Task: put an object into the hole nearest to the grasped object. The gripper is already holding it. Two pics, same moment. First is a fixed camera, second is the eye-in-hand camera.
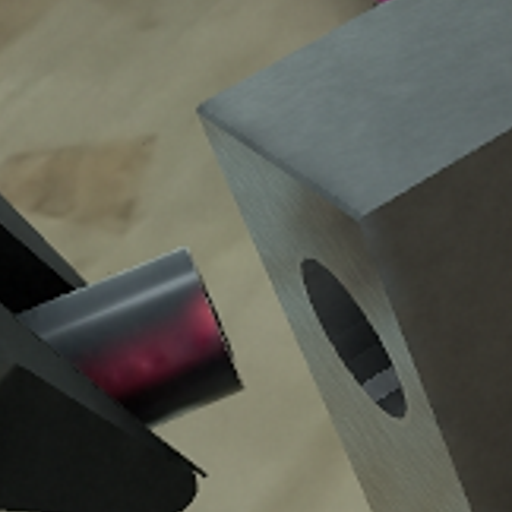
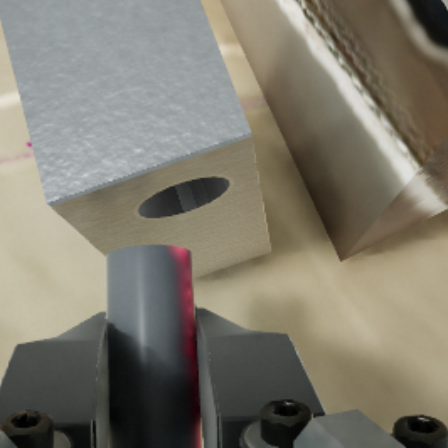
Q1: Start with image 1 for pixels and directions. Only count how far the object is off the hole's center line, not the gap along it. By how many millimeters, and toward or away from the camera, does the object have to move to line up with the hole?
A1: 5.2 mm toward the camera.

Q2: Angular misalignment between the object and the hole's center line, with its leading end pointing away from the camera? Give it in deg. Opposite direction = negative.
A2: -11.6

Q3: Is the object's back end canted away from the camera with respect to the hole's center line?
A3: Yes

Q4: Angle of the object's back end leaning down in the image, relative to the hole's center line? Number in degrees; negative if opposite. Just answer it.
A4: -8.9
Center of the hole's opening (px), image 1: (352, 338)
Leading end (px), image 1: (216, 318)
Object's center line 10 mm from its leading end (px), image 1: (122, 356)
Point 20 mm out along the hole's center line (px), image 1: (176, 447)
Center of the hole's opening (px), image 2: (184, 198)
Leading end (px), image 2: (148, 255)
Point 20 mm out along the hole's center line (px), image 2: (217, 300)
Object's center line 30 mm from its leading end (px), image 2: (154, 437)
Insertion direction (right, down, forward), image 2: [-0.29, -0.87, 0.41]
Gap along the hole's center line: 9.4 mm
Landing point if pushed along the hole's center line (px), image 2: (134, 207)
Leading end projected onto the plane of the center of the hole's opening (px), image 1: (296, 270)

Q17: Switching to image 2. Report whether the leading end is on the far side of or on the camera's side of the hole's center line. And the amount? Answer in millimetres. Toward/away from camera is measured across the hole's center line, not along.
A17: Camera's side, 3.8 mm

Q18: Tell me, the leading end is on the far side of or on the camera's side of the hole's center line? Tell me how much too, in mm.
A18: Camera's side, 3.8 mm
